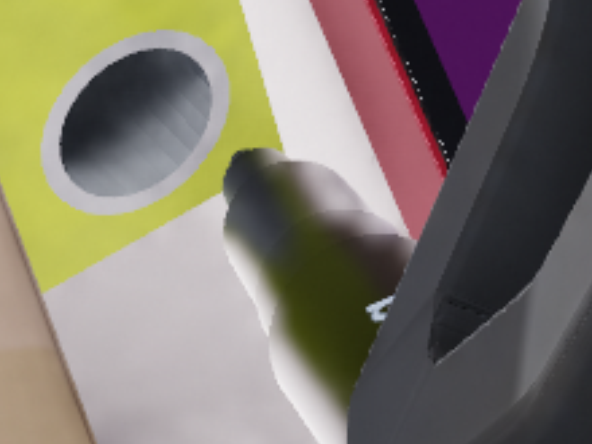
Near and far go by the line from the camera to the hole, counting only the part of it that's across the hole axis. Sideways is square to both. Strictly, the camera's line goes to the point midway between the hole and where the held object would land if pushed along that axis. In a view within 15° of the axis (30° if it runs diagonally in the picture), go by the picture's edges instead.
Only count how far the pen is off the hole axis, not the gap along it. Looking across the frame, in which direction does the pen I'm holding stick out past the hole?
To the right.

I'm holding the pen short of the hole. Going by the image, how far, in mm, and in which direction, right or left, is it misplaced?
3.7 mm, right

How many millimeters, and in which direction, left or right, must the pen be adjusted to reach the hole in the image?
3.7 mm, left

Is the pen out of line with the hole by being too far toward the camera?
No

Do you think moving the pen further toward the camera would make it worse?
No

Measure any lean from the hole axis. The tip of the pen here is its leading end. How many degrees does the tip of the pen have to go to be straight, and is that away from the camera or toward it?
22°, toward the camera

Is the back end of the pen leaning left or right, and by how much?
Left, 3°

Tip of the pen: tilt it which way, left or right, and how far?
3° to the left

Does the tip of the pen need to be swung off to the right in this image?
No.
